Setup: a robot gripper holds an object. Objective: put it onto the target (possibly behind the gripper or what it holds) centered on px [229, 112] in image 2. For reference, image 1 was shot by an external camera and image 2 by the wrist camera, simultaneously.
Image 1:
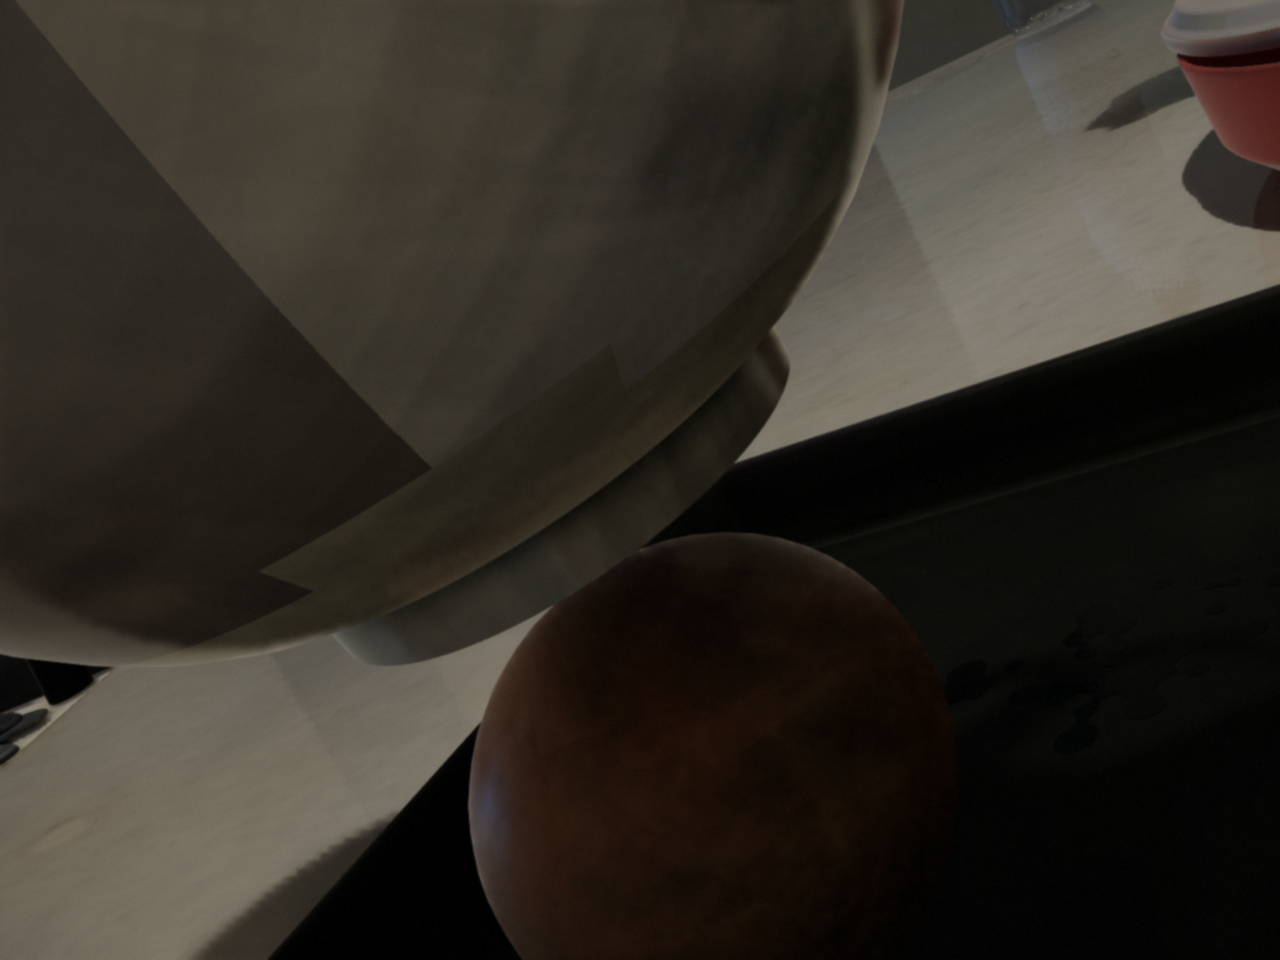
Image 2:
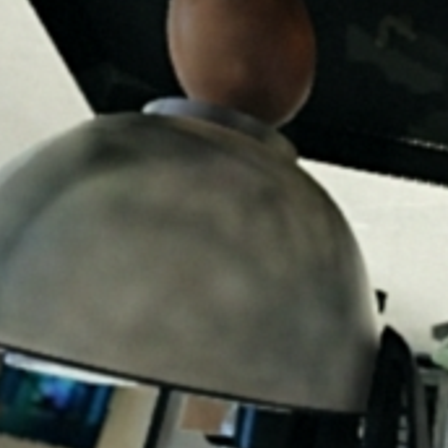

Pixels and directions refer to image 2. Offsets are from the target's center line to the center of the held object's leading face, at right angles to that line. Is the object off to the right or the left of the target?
It's off to the right.

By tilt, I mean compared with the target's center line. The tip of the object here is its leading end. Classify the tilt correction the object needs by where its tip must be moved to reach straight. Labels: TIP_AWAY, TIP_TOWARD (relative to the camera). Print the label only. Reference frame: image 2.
TIP_AWAY

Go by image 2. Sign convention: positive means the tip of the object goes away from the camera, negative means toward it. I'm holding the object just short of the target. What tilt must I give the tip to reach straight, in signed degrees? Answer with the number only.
9
